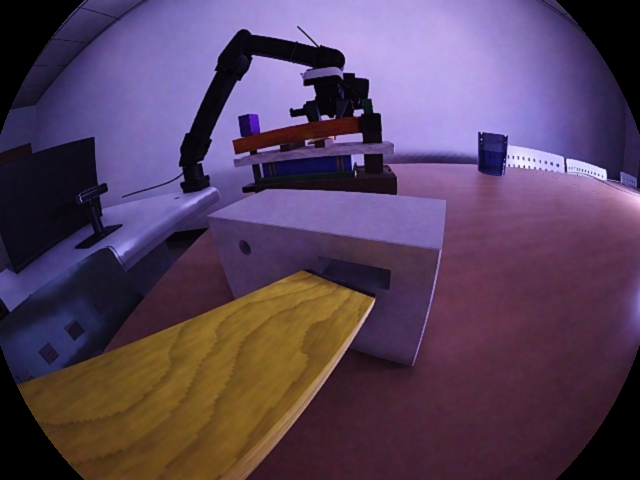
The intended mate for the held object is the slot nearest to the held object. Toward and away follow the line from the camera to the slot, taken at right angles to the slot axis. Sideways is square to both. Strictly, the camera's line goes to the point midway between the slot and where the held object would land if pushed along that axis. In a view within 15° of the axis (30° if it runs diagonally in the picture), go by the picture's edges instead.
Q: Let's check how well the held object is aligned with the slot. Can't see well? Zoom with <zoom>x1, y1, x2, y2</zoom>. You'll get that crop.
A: <zoom>180, 150, 500, 470</zoom>
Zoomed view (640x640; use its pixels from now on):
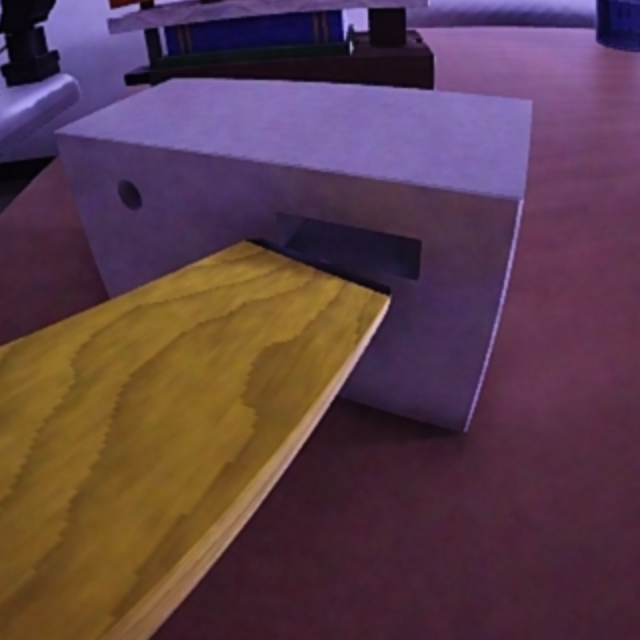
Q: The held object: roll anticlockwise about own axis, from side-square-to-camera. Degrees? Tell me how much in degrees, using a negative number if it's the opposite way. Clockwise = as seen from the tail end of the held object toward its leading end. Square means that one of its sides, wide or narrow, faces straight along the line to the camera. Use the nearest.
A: 30
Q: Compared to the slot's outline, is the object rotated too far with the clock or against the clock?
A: with
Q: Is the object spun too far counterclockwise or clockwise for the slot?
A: Clockwise
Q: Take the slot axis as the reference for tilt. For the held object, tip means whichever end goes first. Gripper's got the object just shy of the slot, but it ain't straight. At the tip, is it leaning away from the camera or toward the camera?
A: Away
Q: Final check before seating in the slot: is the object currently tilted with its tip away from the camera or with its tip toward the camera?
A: It is tilted with its tip 15° away from the camera.
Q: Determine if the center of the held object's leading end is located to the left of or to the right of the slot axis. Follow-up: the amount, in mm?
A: left, 0.9 mm
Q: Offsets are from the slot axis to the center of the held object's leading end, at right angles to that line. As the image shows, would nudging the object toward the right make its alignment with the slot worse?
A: No
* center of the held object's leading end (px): [323, 265]
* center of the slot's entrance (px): [344, 245]
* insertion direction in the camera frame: [0.50, -0.43, 0.75]
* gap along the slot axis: 6.9 mm
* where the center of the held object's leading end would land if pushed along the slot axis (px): [340, 243]
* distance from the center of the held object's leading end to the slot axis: 1.0 mm
